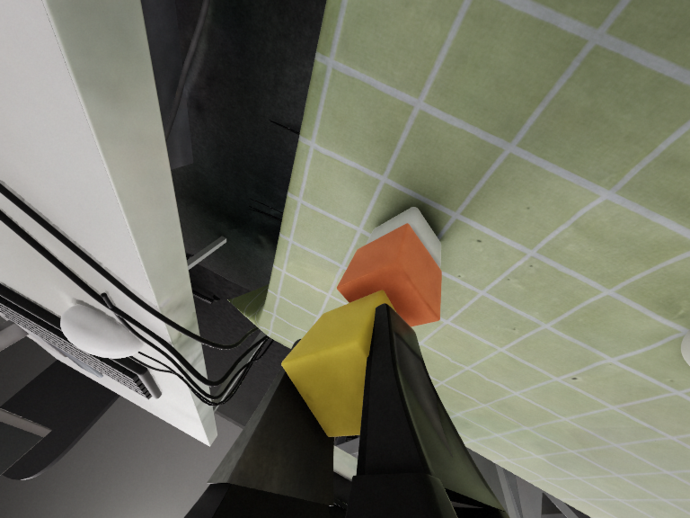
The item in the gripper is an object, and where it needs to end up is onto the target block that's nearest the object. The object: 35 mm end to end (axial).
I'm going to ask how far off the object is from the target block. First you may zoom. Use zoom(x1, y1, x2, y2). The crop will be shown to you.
zoom(230, 180, 530, 480)
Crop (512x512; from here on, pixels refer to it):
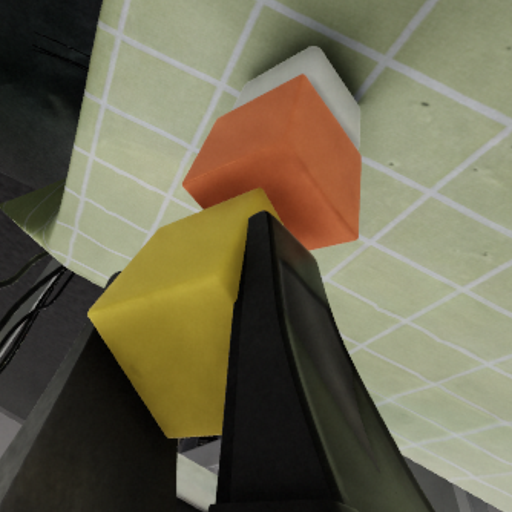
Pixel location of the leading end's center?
(237, 260)
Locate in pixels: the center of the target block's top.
(264, 212)
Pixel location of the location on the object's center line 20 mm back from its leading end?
(214, 312)
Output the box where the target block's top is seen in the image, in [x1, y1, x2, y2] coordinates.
[178, 140, 360, 265]
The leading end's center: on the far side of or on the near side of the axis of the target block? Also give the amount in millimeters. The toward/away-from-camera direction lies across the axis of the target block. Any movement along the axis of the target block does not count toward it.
11 mm to the far side
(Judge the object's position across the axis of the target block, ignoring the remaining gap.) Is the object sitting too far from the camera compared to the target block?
Yes
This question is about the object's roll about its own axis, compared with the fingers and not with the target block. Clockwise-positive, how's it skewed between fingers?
+3°
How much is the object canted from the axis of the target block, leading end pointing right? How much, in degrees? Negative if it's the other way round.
4
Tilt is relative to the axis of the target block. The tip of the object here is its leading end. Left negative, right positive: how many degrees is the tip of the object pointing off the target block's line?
4°
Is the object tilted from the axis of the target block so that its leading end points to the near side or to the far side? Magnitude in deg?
16° to the far side
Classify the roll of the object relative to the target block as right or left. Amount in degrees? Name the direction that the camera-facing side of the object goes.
2° right
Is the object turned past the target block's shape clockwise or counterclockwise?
clockwise
